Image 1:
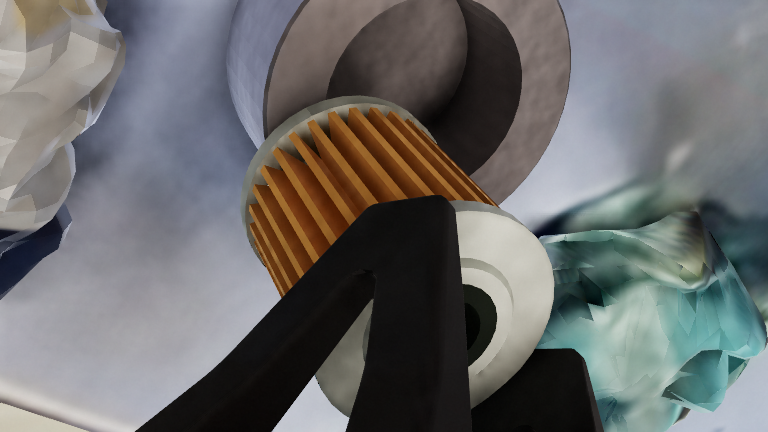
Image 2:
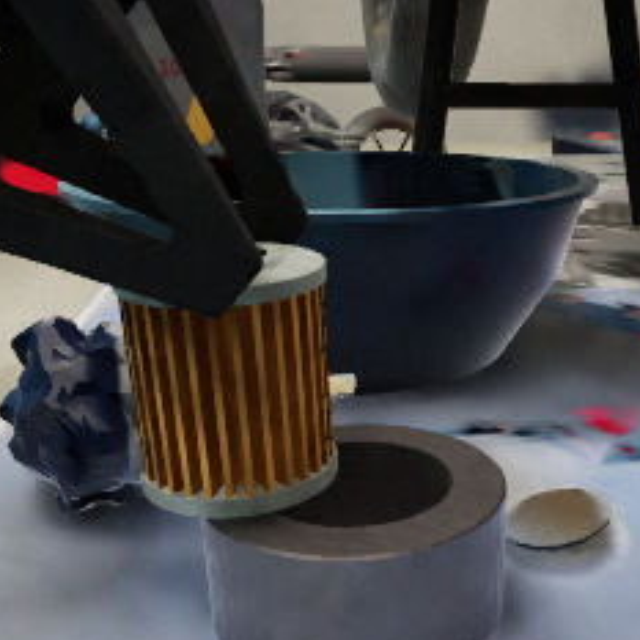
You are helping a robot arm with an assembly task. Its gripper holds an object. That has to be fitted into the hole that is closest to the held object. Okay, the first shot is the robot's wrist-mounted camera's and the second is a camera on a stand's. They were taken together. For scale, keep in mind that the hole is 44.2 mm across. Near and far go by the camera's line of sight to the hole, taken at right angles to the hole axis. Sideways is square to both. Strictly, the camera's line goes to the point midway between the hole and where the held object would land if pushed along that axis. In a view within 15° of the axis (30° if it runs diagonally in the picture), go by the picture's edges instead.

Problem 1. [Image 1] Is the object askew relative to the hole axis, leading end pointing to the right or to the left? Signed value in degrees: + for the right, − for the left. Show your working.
Leading end at (342, 193)
10 mm back along its center line: (359, 216)
If it were straight, that would be at (359, 216)
The difference has a component of 0.6 px to the left
At about 5.07 px/mm, that's 0.6 / 5.07 = 0.1 mm
Its tail end leans asin(0.1 / 10) = 1° that way, so its leading end points to the right
Answer: +1

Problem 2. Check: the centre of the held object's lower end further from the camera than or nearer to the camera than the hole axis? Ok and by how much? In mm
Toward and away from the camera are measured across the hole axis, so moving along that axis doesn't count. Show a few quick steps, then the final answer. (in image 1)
Image 1: leading end at (342, 193), hole at (427, 101)
Image 2: leading end at (242, 472), hole at (355, 479)
Let g be the gap along the axis, d the offset away from image 1's camera, and s the offset to the right in image 1
s ≈ -25.5 mm
In image 1 it looks -0.6 mm out along the axis: 0.55 g + 0.83 d + 0.11 s = -0.6
In image 2 it looks 2.9 mm out along the axis: 0.9 g - 0.43 d - 0.06 s = 2.9
Solving: g = 2.1 mm, d = 1.3 mm
Answer: Further, 1.3 mm

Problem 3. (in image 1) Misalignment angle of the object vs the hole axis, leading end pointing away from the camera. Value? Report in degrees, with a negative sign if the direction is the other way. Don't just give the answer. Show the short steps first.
If it were straight, the object would be seen about 34° from end-on
It's seen about 34° from end-on
Its tail end leans 34 - 34 = 0°
Answer: 0

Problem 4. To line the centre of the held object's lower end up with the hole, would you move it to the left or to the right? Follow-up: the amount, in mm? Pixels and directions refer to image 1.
Right, 25.5 mm
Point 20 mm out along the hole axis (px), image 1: (470, 140)
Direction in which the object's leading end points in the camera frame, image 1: [-0.37, -0.48, 0.80]
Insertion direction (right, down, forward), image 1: [-0.37, -0.47, 0.80]
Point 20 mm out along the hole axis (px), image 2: (352, 397)
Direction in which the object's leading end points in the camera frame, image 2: [0.00, 0.93, 0.38]
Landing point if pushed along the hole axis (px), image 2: (243, 480)
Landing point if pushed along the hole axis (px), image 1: (339, 188)

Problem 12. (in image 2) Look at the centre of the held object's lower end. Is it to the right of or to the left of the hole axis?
Left

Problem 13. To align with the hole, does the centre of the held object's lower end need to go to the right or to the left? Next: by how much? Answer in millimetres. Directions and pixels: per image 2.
Right, 25.2 mm
